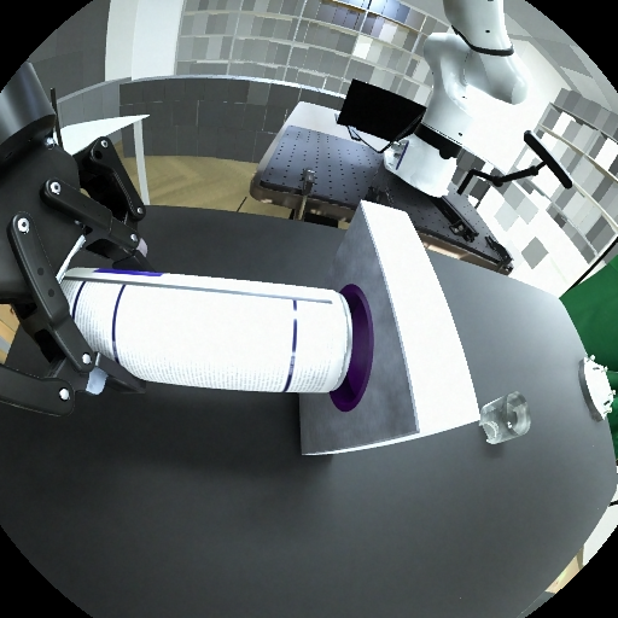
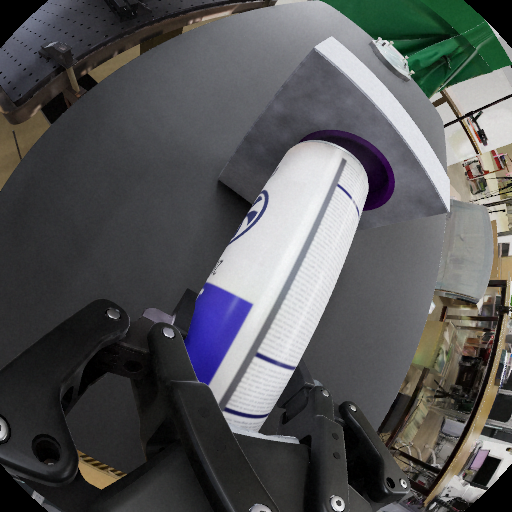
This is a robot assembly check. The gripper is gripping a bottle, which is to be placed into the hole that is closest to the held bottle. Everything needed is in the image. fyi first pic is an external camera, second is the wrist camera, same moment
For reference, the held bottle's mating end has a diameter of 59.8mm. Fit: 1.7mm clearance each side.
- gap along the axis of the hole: 3.3 mm
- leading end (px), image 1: [332, 341]
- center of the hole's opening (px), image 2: [342, 175]
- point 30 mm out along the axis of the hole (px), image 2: [327, 208]
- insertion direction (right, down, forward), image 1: [0.97, 0.09, 0.23]
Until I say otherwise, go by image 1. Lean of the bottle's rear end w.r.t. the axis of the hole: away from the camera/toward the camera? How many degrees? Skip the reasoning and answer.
toward, 1.1 degrees
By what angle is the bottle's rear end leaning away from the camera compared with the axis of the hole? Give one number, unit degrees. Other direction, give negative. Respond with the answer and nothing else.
-1.1
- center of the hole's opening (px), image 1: [343, 347]
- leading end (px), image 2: [326, 174]
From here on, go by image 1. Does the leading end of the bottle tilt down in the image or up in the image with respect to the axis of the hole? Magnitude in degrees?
up, 0.3 degrees
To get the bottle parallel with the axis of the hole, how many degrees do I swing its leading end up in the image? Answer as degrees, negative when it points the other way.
-0.3
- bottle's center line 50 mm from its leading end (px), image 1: [246, 335]
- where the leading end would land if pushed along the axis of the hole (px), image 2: [327, 171]
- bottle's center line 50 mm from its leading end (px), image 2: [297, 234]
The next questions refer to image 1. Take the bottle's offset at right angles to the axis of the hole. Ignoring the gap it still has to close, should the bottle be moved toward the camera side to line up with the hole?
Yes
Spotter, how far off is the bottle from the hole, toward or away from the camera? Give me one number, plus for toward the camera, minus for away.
-9.8 mm
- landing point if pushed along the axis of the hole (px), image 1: [337, 341]
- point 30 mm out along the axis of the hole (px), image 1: [290, 344]
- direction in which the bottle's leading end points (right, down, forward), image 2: [0.47, -0.84, 0.28]
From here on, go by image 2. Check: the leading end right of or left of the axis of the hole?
left
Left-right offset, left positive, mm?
9.7 mm
